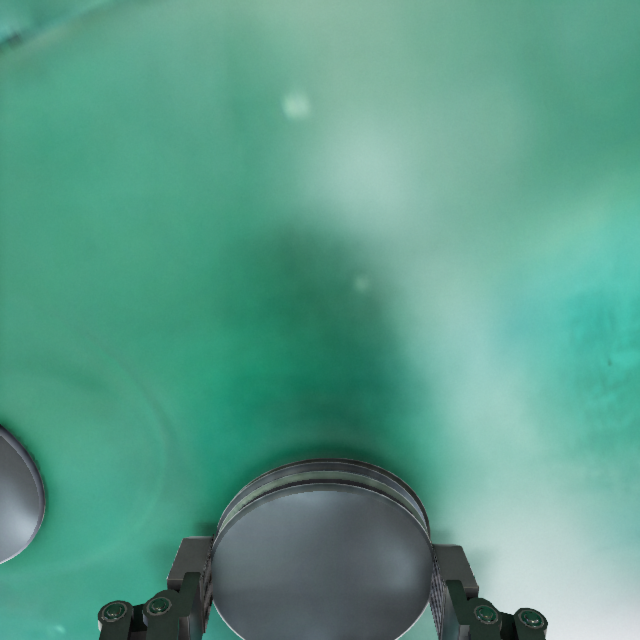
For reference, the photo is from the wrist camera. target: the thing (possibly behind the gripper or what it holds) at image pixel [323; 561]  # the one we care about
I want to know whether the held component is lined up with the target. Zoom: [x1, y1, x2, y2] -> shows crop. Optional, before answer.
[150, 270, 520, 640]
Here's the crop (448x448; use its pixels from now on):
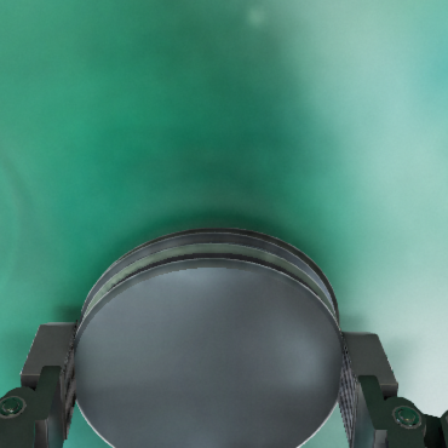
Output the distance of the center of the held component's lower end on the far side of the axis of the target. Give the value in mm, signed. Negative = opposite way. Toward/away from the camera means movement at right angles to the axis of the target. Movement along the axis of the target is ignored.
-2.8
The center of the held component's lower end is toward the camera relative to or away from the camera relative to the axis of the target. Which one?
toward
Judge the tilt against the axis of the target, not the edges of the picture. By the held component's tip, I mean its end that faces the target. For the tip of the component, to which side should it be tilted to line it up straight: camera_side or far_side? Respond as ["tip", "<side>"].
["tip", "camera_side"]
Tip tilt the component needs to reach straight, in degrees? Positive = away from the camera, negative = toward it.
-3°
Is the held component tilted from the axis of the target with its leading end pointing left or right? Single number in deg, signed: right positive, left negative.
0
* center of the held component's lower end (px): [208, 368]
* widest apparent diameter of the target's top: 262 px
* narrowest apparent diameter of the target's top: 191 px
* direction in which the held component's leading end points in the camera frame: [-0.02, -0.37, 0.93]
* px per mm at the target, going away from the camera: 3.0
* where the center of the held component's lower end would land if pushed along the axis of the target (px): [207, 344]
